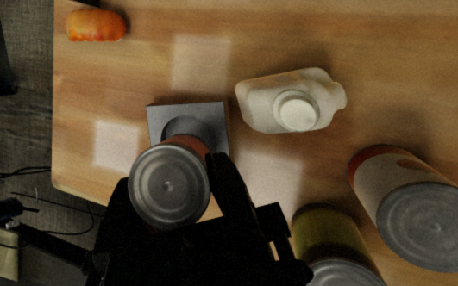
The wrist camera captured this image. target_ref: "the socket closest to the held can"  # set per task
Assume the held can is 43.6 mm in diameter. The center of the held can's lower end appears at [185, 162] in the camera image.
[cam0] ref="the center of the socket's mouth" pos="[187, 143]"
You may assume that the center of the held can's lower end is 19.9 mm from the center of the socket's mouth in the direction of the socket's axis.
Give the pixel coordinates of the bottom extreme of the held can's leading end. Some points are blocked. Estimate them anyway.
[183, 193]
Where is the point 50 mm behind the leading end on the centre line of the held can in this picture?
[171, 181]
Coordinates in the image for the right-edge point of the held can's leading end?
[215, 166]
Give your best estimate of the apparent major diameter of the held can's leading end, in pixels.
61 px
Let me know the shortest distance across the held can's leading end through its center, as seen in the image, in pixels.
57 px
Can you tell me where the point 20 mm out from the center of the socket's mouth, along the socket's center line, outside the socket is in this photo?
[179, 152]
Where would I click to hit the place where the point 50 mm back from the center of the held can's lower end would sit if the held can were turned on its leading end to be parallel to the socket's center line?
[158, 196]
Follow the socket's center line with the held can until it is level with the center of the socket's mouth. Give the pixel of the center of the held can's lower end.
[192, 153]
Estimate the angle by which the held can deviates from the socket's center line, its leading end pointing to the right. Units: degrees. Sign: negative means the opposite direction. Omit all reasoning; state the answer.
-9
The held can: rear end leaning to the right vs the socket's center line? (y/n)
yes
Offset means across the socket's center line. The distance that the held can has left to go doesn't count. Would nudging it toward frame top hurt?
No
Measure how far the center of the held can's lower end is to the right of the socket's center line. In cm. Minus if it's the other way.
0.4
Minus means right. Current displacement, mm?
-4 mm
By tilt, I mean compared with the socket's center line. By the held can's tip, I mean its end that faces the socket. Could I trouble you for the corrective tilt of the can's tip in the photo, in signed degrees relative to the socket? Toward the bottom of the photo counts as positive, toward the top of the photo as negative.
-11°
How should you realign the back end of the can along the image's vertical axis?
Tilt it down
